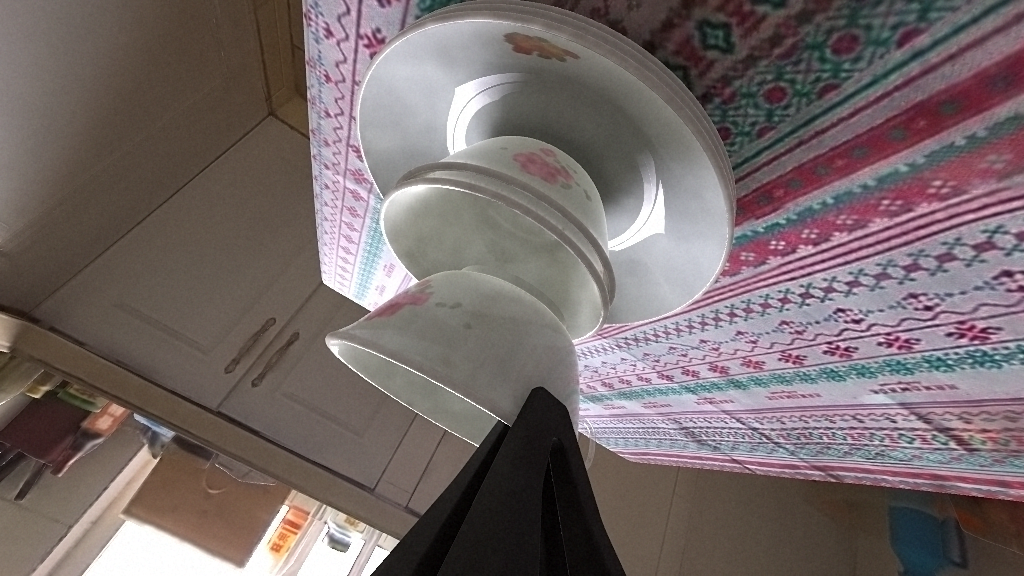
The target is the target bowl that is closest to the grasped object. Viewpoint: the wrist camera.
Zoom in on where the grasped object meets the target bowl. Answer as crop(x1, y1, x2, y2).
crop(300, 0, 790, 490)
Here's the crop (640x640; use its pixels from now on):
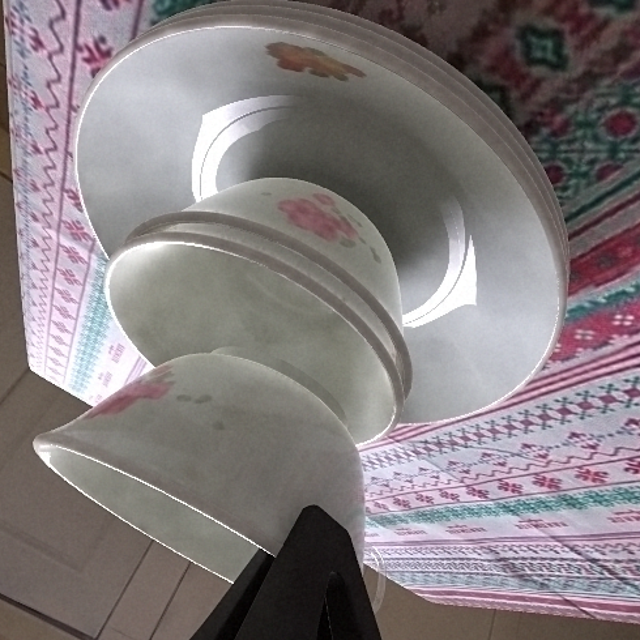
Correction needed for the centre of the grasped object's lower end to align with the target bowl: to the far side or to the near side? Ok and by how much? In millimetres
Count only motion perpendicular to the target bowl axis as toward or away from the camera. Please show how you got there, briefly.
Leading end at x=274, y=397, target bowl at x=244, y=363
Gap along the axis ≈ 4.1 mm
Pushed straight in, it lands at x=279, y=388
Its miss has a component of 6.1 px to the far side
Scale that way ≈ 1.33 px/mm
Offset = 6.1 / 1.33 = 4.6 mm
Final answer: near side, 4.6 mm
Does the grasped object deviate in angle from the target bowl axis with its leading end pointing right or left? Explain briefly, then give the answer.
Leading end at x=274, y=397
50 mm back along its center line: x=201, y=530
If it were straight, that would be at x=207, y=533
The difference has a component of 7.1 px left
At about 3.34 px/mm, that's 7.1 / 3.34 = 2.1 mm
Its back end leans asin(2.1 / 50) = 2° that way, so its leading end points right
Final answer: right
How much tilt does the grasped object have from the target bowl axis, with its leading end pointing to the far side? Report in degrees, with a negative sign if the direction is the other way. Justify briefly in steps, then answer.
If it were straight, the grasped object would be seen about 64° from end-on
It's seen about 66° from end-on
Its back end leans 66 - 64 = 2° to the far side, so its leading end points to the near side
Final answer: -2
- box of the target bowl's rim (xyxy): [109, 245, 390, 444]
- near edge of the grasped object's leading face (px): x=294, y=366
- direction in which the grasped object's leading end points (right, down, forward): [0.44, -0.78, 0.45]
